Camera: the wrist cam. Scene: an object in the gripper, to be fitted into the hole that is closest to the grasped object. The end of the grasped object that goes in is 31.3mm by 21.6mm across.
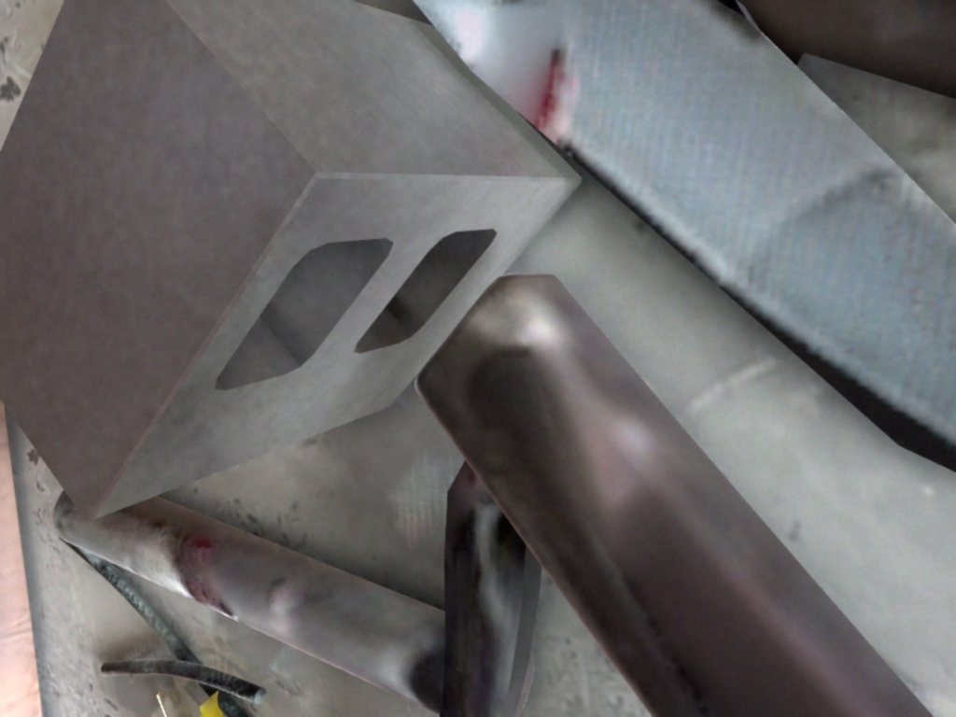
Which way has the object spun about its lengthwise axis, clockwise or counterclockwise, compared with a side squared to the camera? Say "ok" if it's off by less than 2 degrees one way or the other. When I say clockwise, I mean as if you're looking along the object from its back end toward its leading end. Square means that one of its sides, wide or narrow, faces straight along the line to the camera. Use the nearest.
counterclockwise

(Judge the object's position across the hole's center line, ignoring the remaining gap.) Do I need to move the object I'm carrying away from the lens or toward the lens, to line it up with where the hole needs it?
I need to move it away from the lens.

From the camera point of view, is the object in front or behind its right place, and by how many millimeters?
In front, 2.1 mm

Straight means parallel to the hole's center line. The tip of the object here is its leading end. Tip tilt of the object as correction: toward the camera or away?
As correction, the tip should be tilted 7.3° toward the camera.

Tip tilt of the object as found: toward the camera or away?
As found, the tip is tilted 7.3° away from the camera.

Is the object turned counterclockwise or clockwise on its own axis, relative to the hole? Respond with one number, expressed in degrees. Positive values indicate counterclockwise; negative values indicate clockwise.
0.5

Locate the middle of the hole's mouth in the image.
[425, 291]

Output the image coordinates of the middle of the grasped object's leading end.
[480, 326]

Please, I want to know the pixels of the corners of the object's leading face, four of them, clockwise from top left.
[496, 267], [557, 268], [468, 373], [402, 384]

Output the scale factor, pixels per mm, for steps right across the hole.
5.2

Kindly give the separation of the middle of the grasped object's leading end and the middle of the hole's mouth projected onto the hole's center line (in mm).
12.8 mm

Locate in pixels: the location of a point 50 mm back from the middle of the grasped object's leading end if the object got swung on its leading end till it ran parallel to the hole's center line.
[666, 534]

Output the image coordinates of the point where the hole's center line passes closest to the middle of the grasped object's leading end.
[468, 340]

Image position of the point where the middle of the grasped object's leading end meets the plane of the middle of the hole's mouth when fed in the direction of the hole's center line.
[437, 277]
